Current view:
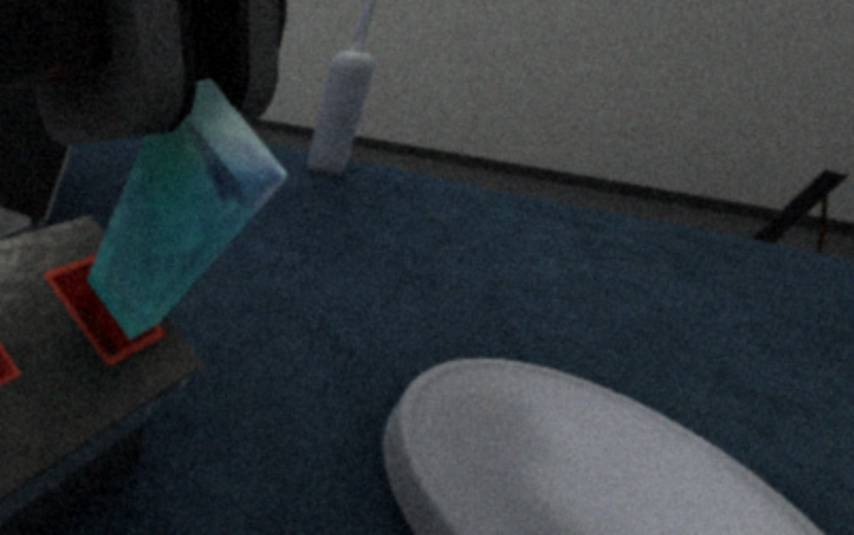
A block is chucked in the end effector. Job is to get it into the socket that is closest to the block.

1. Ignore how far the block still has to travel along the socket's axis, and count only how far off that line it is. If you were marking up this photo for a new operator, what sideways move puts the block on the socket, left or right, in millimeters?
Left, 2.7 mm
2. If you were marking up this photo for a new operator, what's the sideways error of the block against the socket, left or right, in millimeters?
Right, 2.7 mm
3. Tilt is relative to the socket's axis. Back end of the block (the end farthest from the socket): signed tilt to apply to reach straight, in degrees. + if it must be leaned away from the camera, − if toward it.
6°
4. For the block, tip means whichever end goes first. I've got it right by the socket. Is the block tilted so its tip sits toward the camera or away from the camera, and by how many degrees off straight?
Tip away from the camera, 6°
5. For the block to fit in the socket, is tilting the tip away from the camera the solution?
No
